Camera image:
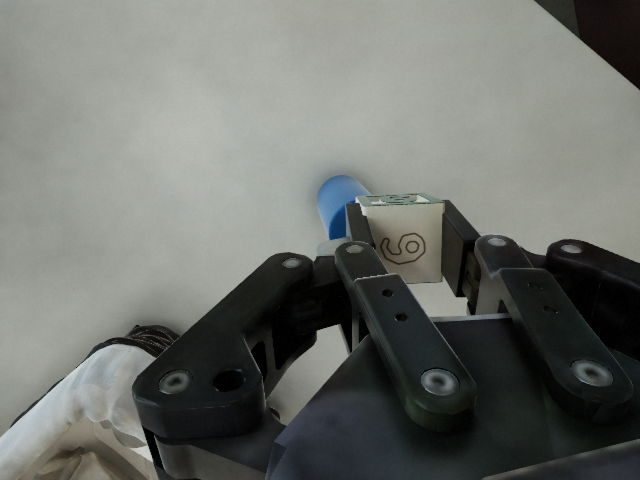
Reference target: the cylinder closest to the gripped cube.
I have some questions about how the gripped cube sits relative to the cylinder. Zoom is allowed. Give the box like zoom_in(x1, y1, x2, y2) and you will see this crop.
zoom_in(290, 140, 500, 350)
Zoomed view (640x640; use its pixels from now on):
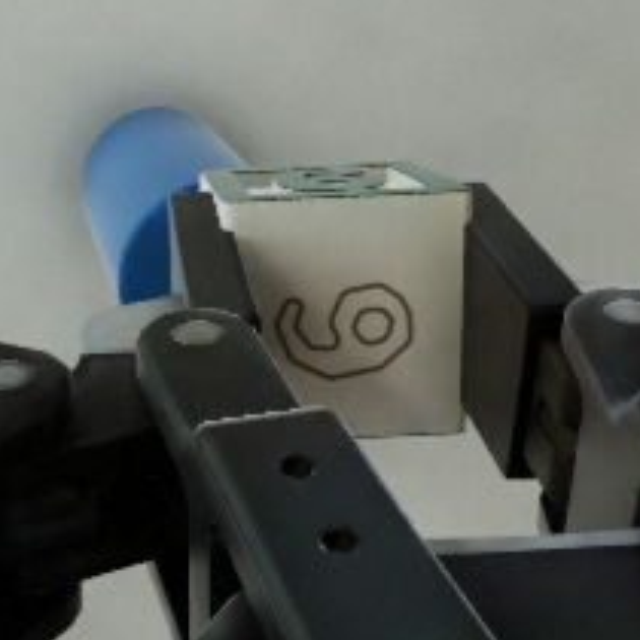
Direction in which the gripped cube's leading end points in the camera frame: [-0.01, -0.23, 0.97]
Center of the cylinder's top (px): [215, 278]
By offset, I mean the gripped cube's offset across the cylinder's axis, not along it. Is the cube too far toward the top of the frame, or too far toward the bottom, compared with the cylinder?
Too far toward the top
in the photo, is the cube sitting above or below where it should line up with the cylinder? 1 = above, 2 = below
1
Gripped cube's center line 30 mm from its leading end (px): [348, 320]
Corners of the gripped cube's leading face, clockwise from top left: [198, 169], [410, 160], [406, 367], [202, 376]
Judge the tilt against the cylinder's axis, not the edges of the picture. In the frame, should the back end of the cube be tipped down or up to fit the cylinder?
down
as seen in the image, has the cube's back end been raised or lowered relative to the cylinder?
it's been raised.
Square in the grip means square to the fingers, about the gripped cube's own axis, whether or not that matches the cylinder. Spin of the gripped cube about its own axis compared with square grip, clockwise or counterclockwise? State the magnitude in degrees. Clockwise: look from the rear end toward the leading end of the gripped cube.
0 deg
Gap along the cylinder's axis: 6.1 mm
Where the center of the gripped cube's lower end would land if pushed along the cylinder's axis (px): [293, 257]
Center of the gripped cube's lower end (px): [304, 270]
